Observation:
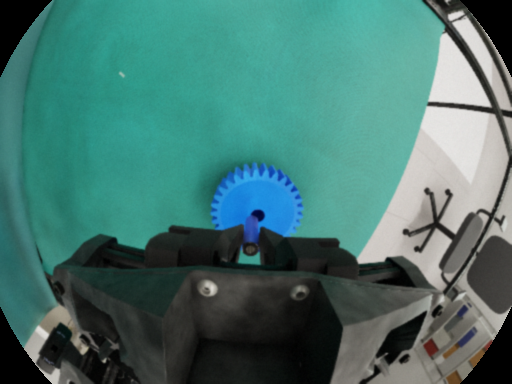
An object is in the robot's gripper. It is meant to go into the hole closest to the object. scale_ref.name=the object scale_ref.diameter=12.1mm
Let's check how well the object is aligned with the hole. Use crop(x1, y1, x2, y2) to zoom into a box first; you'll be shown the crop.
crop(200, 170, 300, 270)
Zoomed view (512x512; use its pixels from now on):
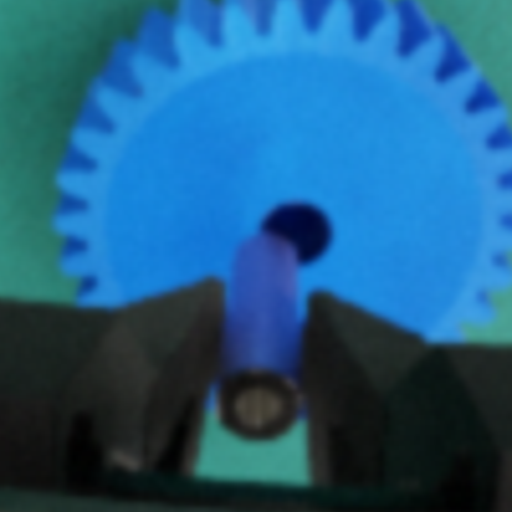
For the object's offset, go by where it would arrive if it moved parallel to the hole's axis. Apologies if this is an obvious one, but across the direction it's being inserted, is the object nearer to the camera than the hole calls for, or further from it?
nearer
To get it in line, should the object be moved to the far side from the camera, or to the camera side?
To the far side from the camera, 2.7 mm.
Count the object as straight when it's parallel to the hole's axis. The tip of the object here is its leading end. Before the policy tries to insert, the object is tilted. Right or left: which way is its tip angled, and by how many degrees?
Right, 2 degrees
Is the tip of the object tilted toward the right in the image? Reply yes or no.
yes
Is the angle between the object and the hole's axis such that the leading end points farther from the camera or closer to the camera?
Farther
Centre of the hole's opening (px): (295, 234)
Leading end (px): (265, 262)
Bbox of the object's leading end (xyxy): [233, 231, 297, 291]
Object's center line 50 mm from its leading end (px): (258, 394)
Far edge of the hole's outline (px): (298, 264)
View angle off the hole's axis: 28 degrees
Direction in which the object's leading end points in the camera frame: [0.00, -0.23, 0.97]
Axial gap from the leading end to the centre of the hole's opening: 14.6 mm
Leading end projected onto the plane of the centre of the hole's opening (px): (263, 225)
